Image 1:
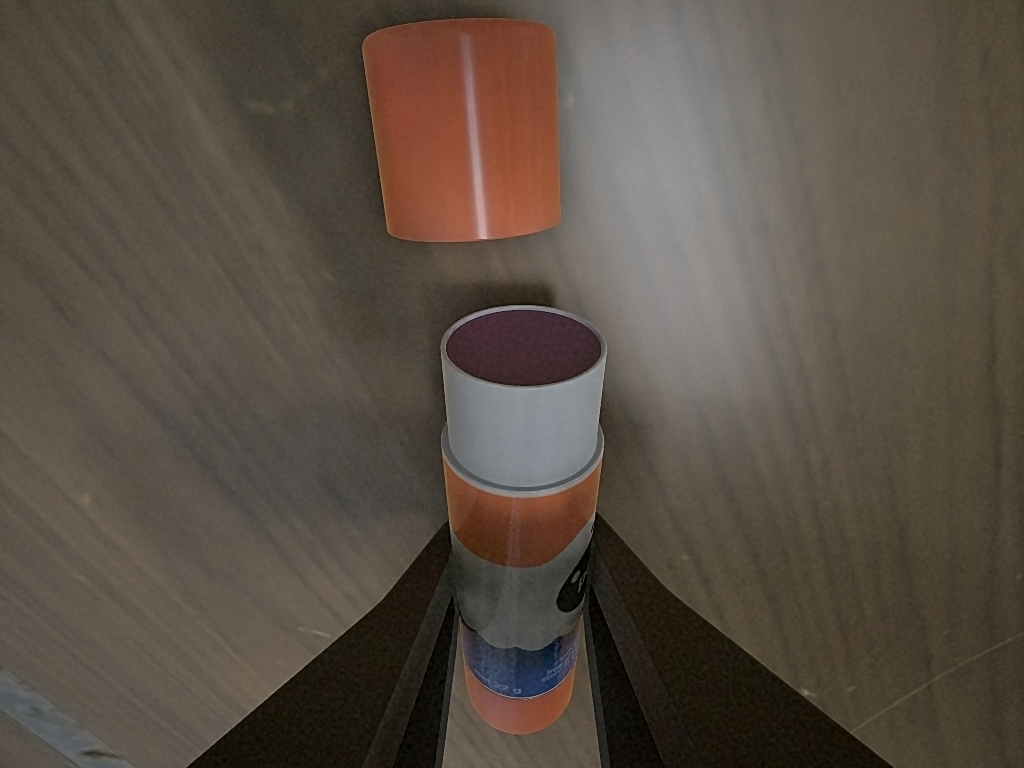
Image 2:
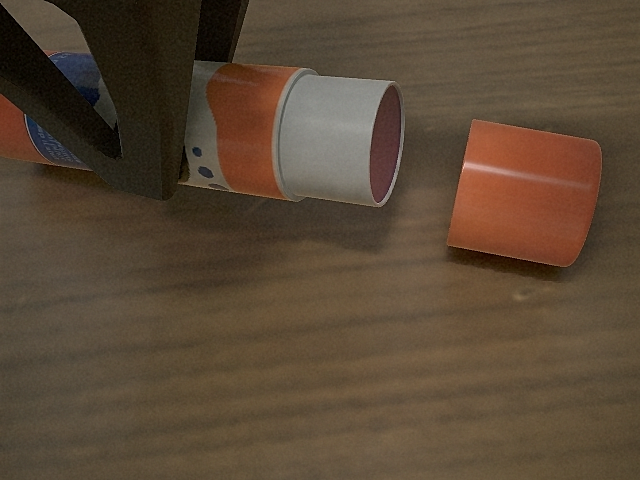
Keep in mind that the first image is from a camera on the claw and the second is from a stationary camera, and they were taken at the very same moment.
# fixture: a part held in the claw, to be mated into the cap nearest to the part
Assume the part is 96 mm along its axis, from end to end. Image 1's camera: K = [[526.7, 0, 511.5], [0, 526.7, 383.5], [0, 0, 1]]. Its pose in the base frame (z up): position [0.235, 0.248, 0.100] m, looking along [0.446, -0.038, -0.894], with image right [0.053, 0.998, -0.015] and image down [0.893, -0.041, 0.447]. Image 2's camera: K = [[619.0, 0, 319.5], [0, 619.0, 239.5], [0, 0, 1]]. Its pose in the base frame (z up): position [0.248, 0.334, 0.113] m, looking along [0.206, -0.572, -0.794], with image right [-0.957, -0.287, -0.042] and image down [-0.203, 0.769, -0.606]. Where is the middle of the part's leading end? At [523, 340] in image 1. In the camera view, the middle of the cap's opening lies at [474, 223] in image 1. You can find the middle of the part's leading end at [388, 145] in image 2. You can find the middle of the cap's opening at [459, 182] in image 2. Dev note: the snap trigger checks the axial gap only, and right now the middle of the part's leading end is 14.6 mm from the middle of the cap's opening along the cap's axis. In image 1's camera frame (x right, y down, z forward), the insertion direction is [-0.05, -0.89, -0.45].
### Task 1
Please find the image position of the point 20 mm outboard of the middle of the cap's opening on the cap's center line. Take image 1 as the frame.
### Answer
[484, 340]

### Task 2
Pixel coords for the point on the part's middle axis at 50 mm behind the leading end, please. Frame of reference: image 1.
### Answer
[520, 558]

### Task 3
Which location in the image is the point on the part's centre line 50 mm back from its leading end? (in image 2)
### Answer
[171, 121]

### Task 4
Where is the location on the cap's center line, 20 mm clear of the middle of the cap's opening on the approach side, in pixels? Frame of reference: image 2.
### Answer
[368, 166]

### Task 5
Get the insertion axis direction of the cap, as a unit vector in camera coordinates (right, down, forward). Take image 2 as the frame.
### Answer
[0.96, 0.20, -0.21]

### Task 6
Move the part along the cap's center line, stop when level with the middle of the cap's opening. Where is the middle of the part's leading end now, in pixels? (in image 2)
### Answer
[463, 158]

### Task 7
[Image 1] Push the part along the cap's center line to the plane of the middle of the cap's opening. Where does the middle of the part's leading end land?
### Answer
[518, 240]

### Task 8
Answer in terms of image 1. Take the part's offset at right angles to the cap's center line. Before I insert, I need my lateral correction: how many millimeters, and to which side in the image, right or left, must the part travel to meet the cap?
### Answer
6 mm, left

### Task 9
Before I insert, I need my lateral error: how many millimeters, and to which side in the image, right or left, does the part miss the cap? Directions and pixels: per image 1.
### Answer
6 mm, right

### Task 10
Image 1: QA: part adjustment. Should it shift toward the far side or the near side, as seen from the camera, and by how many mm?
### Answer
Far side, 15 mm

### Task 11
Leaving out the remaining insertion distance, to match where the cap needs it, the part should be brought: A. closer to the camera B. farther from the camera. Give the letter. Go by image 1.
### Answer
B

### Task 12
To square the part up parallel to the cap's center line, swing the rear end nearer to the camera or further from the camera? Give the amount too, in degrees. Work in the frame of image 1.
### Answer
nearer, 7.9°

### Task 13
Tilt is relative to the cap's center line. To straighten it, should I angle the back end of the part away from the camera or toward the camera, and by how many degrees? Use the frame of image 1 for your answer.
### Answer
Toward the camera, 7.9 degrees
